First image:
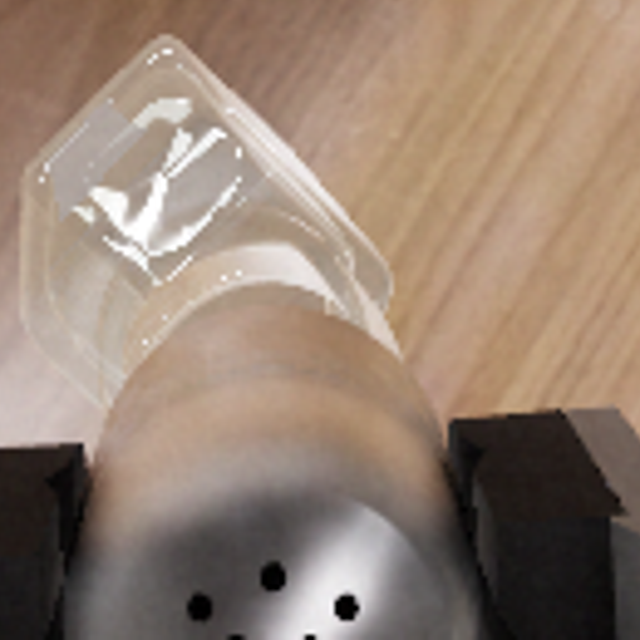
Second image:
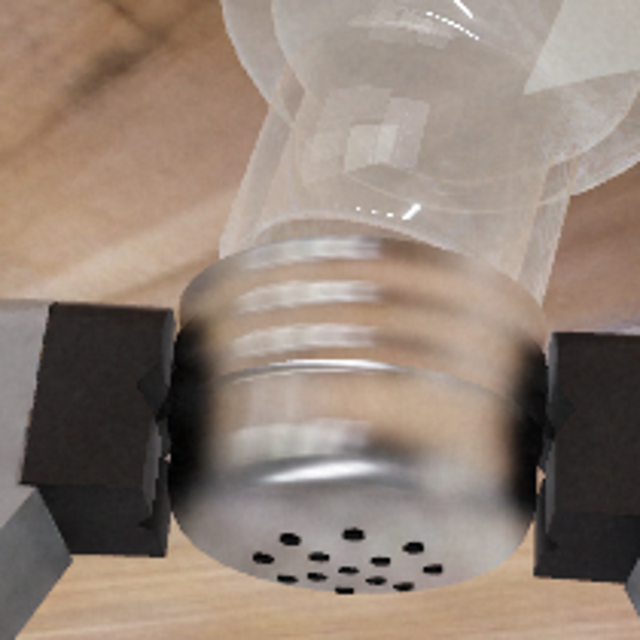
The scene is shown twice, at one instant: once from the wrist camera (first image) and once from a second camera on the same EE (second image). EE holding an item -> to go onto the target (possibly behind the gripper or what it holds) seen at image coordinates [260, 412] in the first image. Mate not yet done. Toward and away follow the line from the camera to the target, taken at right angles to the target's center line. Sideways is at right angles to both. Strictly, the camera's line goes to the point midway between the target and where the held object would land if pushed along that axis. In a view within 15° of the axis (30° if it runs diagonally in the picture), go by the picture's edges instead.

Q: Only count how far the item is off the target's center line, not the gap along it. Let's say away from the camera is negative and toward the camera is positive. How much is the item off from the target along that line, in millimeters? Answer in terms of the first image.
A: -3.3 mm

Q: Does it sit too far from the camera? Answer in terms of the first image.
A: Yes.

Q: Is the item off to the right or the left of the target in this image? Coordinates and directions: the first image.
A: The left

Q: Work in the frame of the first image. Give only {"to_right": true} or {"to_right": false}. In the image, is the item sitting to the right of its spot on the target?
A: {"to_right": false}

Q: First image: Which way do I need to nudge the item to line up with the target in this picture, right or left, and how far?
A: Right, 1.4 mm

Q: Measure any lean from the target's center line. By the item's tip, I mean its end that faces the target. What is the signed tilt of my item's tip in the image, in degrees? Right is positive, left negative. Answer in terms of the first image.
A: 11.8°

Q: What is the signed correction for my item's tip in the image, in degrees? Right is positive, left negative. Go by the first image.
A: -11.8°
